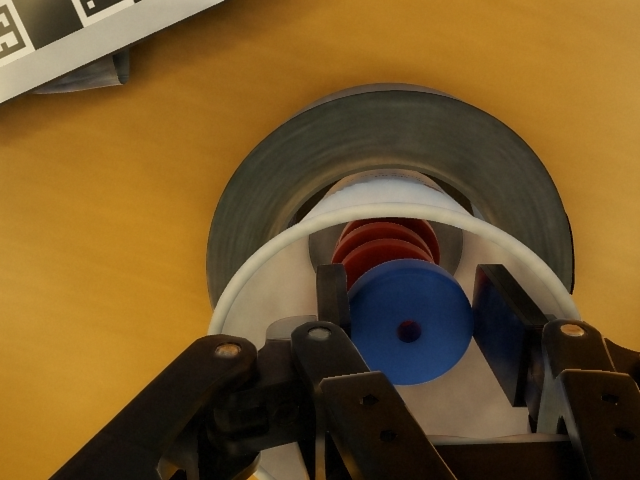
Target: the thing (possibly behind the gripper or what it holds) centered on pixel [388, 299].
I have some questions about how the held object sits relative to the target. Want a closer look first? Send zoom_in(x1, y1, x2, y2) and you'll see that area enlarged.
zoom_in(320, 200, 550, 430)
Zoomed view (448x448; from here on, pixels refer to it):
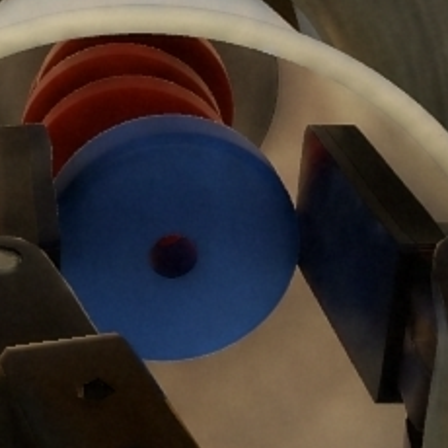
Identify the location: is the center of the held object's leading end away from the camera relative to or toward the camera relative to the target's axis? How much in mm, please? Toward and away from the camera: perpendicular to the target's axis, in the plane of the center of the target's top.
Toward, 5 mm
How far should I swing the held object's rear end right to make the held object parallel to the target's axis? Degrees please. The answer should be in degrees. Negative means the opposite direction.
-6
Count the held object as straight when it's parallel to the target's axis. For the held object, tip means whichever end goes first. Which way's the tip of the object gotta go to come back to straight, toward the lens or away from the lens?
Away
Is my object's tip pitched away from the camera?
No.
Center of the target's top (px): (132,194)
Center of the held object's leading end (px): (162,224)
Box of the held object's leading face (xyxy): [39, 110, 284, 329]
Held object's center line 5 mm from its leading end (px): (167,240)
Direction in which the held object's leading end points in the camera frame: [-0.03, -0.35, 0.94]
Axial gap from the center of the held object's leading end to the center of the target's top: 22 mm
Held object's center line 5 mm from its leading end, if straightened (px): (164,239)
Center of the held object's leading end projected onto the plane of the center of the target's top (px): (155,166)
